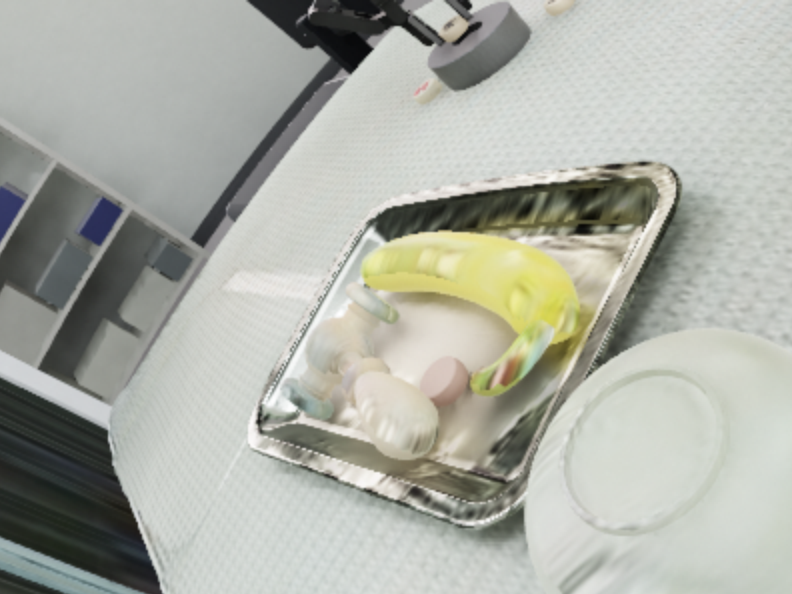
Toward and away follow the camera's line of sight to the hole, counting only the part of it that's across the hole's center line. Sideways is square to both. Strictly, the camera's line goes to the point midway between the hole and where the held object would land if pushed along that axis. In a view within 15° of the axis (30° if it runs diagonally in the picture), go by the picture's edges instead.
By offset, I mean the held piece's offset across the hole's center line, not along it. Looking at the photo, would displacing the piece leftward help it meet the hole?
No

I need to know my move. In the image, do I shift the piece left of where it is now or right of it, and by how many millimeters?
Right of it, 4.7 mm
